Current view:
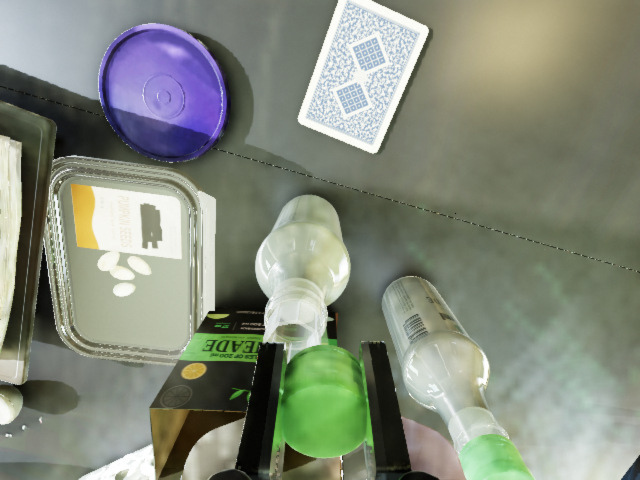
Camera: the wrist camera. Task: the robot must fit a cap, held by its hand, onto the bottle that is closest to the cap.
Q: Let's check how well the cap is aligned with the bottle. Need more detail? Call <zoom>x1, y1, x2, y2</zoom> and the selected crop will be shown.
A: <zoom>240, 270, 420, 450</zoom>
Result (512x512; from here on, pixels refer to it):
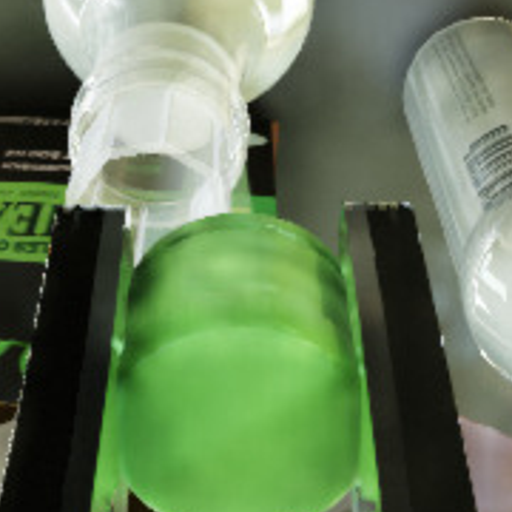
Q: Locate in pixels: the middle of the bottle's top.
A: (148, 212)
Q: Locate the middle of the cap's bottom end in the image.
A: (239, 308)
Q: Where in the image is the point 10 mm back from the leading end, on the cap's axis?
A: (239, 377)
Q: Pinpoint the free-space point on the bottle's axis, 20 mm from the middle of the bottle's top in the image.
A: (132, 331)
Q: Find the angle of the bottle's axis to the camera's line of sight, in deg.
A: 35
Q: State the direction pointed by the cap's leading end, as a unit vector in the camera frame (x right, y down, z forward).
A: [0.01, -0.31, 0.95]
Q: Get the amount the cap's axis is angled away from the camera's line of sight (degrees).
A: 40
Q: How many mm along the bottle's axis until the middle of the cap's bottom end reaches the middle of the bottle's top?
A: 12.7 mm
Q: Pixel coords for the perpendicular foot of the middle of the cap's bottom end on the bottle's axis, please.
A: (138, 283)
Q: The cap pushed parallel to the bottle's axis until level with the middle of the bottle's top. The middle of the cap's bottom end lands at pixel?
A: (238, 235)
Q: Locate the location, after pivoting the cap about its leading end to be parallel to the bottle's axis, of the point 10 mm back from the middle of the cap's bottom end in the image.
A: (239, 377)
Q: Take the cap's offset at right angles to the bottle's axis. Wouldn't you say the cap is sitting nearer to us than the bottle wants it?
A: No
